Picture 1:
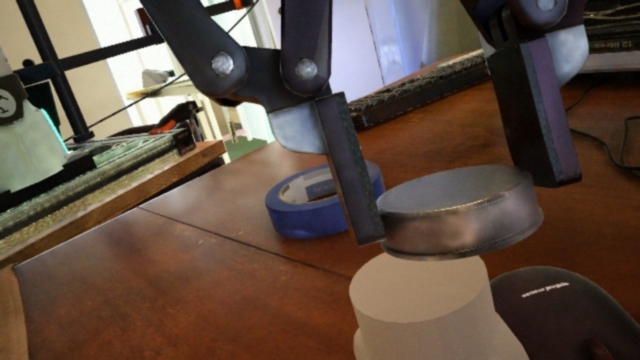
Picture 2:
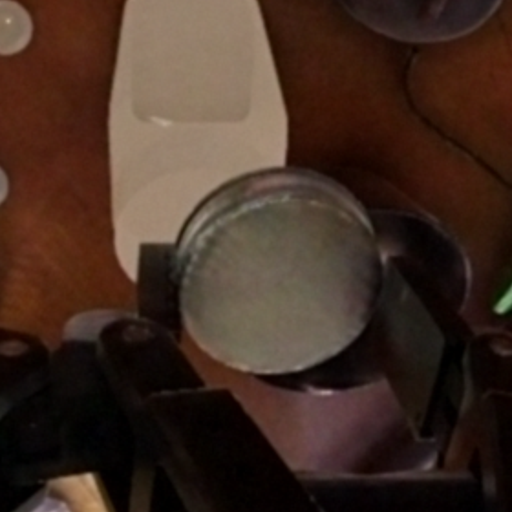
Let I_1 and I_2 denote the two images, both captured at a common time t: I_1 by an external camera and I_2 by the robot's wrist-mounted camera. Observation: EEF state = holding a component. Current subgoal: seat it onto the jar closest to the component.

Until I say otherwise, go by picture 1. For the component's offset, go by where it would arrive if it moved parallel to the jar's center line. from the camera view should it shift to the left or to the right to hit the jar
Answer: to the left
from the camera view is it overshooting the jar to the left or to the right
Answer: to the right
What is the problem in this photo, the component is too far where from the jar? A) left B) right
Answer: B
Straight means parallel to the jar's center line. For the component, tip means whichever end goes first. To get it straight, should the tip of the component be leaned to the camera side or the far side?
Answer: Lean it 9° to the far side.
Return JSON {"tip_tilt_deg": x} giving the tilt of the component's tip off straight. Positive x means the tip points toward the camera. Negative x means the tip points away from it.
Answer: {"tip_tilt_deg": 9}
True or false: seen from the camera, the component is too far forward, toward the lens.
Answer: False
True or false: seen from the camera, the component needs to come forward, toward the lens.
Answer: True
